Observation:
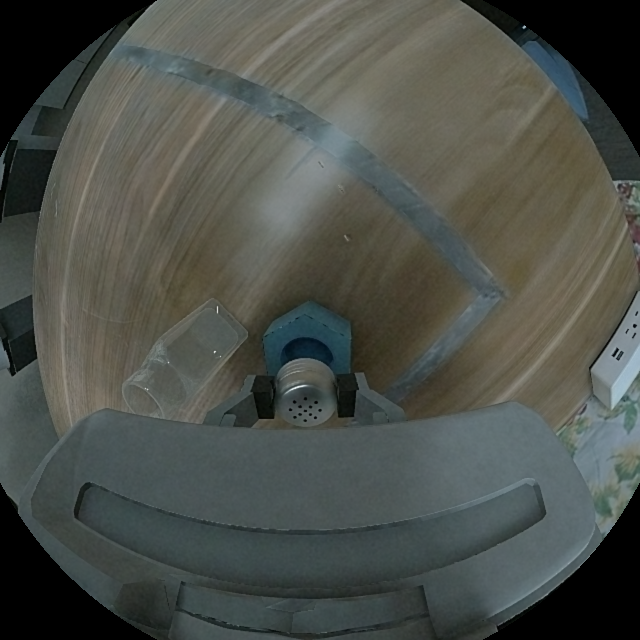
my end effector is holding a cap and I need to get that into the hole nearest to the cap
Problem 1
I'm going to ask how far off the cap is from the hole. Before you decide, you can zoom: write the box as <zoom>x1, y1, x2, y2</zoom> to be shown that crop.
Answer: <zoom>260, 310, 370, 420</zoom>
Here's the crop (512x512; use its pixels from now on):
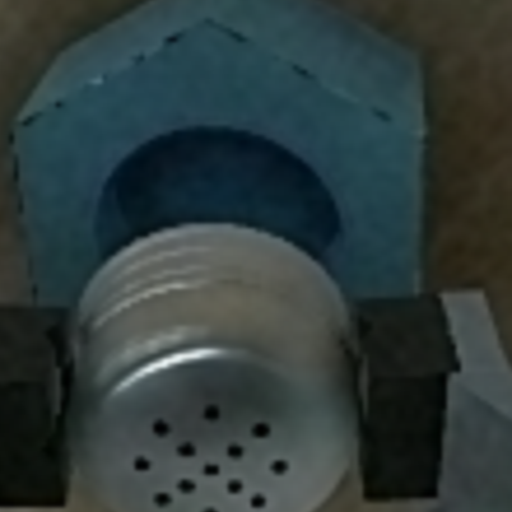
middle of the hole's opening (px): (217, 239)
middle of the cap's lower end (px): (212, 343)
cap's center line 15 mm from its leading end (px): (211, 423)
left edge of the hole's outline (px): (95, 210)
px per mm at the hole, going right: 7.5
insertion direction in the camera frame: [0.08, -0.37, 0.93]
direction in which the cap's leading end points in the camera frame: [-0.04, -0.36, 0.93]
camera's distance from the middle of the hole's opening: 15.5 cm
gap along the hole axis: 21.6 mm
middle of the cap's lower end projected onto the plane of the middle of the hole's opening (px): (233, 248)
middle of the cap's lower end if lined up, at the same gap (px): (194, 334)
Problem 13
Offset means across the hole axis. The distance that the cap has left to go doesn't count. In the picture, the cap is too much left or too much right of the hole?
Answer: Too much right
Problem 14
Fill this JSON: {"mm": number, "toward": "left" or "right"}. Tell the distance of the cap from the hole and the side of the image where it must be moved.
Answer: {"mm": 2.3, "toward": "left"}
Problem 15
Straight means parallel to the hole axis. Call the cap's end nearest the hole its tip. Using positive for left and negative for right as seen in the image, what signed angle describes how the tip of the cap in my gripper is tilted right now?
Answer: 6.6°
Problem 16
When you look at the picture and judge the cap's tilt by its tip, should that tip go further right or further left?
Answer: The tip should go further right.
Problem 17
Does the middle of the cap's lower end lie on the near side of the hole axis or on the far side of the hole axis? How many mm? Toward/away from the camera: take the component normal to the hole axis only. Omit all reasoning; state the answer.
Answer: 0.7 mm to the far side
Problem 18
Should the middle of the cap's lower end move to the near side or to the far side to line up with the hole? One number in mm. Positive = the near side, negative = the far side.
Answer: +0.7
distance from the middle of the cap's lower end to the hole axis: 2.4 mm
